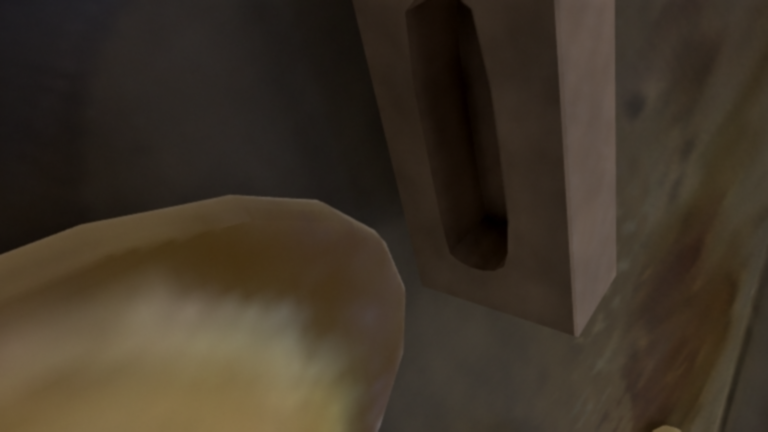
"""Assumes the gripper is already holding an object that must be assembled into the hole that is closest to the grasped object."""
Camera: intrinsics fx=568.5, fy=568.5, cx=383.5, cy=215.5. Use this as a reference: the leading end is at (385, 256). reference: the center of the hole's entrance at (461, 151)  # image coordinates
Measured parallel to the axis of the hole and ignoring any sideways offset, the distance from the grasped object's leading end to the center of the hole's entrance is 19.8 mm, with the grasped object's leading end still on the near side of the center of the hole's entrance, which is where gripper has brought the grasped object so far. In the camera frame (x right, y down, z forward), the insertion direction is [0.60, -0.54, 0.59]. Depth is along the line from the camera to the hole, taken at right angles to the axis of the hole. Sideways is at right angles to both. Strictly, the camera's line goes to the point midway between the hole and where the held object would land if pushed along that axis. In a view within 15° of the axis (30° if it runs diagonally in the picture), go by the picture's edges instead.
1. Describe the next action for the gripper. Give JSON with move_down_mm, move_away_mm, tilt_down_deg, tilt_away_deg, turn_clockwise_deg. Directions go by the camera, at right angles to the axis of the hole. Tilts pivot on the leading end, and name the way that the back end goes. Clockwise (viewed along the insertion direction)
{"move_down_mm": -3.3, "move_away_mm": -2.4, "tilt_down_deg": -1, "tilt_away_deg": -11, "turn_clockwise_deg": 0}

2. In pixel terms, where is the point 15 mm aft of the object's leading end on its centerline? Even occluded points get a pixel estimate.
(297, 343)

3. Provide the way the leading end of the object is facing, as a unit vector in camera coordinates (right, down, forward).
[0.66, -0.62, 0.43]

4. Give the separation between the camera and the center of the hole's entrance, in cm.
8.1 cm

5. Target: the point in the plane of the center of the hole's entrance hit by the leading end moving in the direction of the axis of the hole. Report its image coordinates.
(468, 176)

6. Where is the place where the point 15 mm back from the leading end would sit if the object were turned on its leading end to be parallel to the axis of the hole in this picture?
(301, 336)
